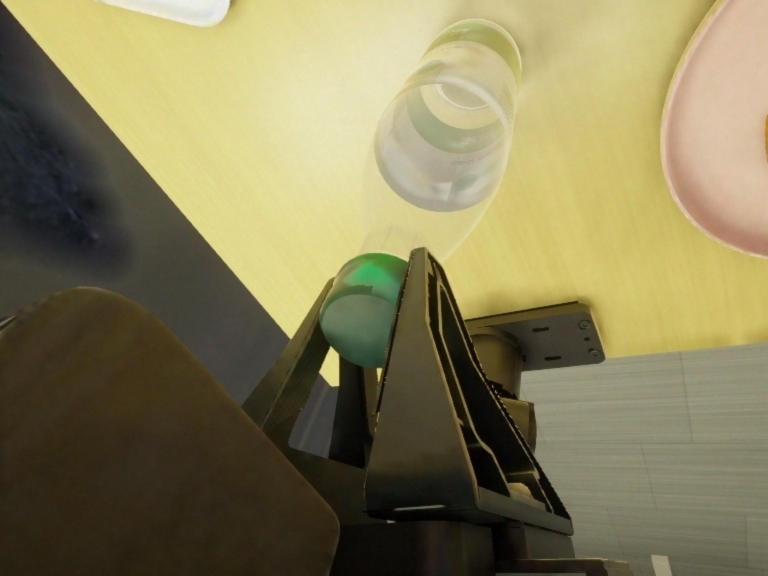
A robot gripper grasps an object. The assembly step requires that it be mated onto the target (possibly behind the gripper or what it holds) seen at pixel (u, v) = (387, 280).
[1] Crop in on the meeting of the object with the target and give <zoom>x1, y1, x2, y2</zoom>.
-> <zoom>270, 220, 440, 390</zoom>
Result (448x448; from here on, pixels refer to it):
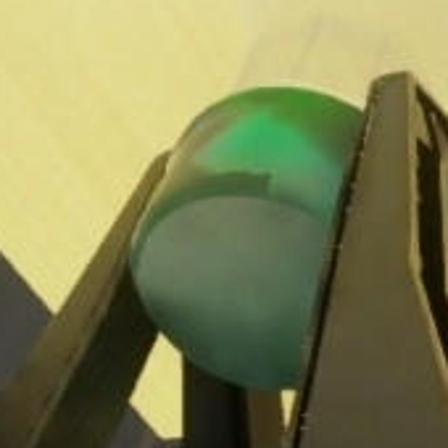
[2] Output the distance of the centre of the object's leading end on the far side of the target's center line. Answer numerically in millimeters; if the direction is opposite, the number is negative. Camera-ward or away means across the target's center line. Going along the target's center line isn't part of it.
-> 2.4
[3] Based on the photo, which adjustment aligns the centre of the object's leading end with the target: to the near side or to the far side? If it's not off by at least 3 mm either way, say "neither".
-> neither
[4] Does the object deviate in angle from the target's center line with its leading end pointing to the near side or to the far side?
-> Far side
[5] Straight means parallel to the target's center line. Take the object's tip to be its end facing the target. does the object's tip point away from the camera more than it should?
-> yes
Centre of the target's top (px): [310, 160]
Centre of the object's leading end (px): [295, 201]
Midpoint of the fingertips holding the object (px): [291, 151]
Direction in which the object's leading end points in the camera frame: [0.22, -0.55, 0.80]
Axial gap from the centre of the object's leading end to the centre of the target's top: 5.2 mm
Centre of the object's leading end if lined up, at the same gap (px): [298, 188]
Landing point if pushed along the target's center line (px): [307, 173]
